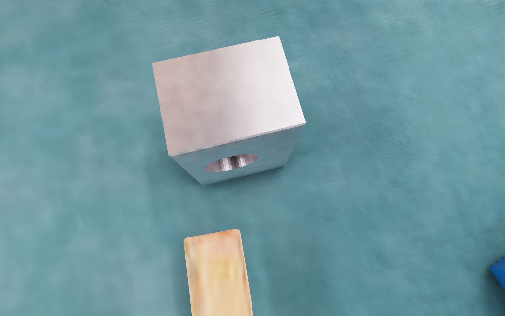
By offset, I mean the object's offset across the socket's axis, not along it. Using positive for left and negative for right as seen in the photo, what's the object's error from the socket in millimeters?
+16 mm
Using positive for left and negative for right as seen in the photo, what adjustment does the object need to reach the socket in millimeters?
-16 mm
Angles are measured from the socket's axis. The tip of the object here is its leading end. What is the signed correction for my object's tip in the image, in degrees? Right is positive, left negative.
-3.7°
